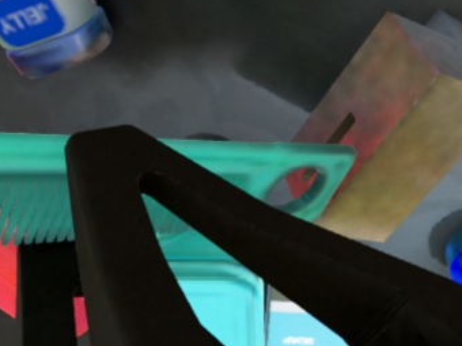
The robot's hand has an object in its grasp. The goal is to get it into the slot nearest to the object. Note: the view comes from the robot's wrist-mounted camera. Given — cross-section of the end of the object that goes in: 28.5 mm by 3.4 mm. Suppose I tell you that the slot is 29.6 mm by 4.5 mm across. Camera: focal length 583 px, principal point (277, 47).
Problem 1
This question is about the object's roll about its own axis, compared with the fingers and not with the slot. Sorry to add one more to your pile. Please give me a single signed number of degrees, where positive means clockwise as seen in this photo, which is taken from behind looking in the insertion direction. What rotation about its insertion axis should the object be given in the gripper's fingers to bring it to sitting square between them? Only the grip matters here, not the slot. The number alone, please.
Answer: 6
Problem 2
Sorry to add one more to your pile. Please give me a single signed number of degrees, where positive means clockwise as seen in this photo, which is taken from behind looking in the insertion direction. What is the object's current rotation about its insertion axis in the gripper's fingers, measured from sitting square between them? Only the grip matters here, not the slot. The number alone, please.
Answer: -6
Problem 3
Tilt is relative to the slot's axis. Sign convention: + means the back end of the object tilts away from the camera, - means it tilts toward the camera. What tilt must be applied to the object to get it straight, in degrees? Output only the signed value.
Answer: +6
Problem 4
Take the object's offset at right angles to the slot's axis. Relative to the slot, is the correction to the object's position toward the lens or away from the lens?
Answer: Away from the lens
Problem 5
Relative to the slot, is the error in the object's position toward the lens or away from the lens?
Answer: Toward the lens
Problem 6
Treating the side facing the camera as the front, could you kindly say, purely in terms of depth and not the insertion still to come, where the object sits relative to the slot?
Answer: In front of it
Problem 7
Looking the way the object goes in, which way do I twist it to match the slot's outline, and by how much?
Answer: Clockwise, 5°
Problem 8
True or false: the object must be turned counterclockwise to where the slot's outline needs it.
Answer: False
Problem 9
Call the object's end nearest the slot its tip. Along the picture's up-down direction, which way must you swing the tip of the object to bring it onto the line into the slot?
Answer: Downward
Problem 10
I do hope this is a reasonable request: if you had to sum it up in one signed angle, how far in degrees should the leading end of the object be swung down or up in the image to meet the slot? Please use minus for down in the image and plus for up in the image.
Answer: -8°
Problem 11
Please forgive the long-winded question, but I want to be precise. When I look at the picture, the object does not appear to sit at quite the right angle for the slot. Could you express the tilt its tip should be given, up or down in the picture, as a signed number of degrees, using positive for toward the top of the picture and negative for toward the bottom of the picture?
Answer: -8°
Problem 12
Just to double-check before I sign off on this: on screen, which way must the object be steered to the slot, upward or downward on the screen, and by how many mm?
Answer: Upward, 10.3 mm
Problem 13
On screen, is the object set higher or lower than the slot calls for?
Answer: lower
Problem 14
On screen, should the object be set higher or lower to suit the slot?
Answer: higher
